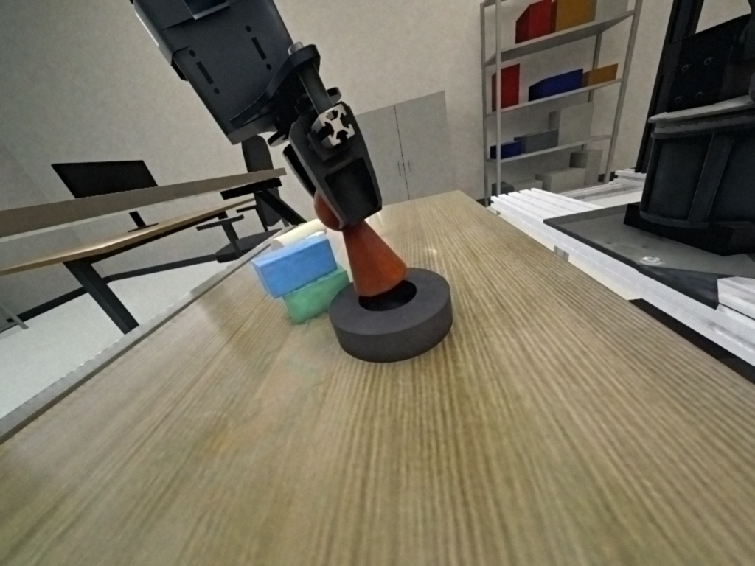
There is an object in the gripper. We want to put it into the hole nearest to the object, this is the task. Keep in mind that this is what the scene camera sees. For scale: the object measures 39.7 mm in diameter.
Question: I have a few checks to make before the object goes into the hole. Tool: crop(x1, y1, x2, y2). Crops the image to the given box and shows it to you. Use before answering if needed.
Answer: crop(310, 200, 440, 330)
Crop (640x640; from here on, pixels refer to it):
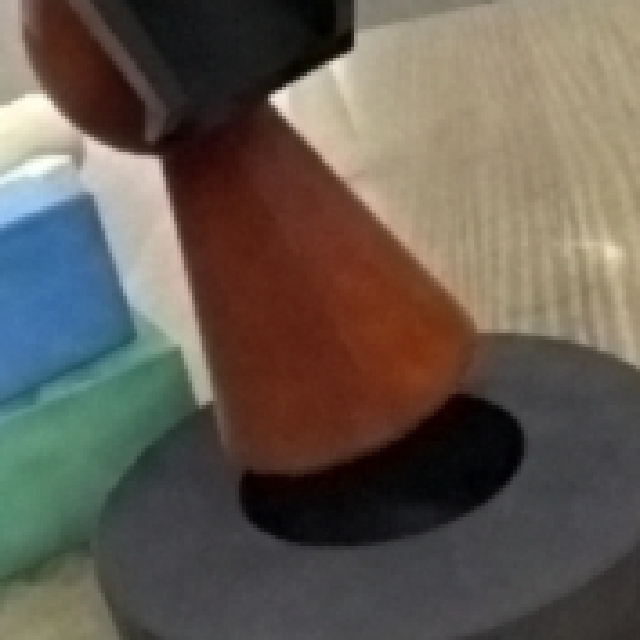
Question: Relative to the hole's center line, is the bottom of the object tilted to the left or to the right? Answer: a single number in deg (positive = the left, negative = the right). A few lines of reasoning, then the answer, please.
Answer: Bottom at (350, 387)
30 mm back along its center line: (256, 208)
If it were straight, that would be at (302, 188)
The difference has a component of 50.0 px to the left
At about 7.6 px/mm, that's 50.0 / 7.6 = 6.6 mm
Its top leans asin(6.6 / 30) = 13° that way, so its bottom points to the right
Final answer: -13
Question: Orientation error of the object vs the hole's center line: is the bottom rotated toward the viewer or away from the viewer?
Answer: Away
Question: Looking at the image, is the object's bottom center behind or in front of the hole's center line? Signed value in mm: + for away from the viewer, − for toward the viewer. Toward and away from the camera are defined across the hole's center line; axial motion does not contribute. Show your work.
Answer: Bottom at (350, 387), hole at (379, 461)
Gap along the axis ≈ 12.2 mm
Pushed straight in, it lands at (368, 460)
Its miss has a component of 4.1 px away from the viewer
Scale that way ≈ 3.34 px/mm
Offset = 4.1 / 3.34 = 1.2 mm
Final answer: 1.2
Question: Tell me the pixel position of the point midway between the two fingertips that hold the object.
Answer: (216, 89)
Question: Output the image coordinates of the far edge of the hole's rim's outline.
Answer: (364, 398)
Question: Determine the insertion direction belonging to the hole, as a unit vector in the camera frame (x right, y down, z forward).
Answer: [0.22, 0.87, 0.45]
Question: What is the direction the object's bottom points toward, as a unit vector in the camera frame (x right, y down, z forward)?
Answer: [0.42, 0.77, 0.47]
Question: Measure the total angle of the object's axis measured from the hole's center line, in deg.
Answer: 13 deg
